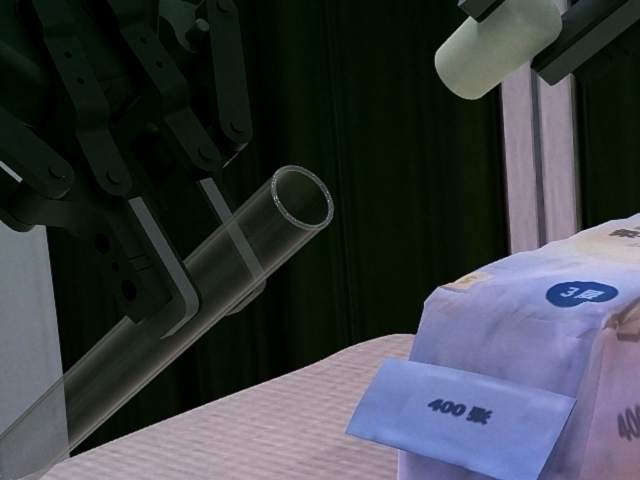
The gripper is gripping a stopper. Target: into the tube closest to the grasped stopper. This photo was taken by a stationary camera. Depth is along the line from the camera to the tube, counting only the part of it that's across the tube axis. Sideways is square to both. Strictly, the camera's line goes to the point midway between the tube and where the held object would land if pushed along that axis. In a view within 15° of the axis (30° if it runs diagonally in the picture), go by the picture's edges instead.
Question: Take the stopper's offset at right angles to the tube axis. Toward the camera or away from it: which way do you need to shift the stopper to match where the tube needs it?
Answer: Toward
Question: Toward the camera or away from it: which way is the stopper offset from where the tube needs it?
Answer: Away
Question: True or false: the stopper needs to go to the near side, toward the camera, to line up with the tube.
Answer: True
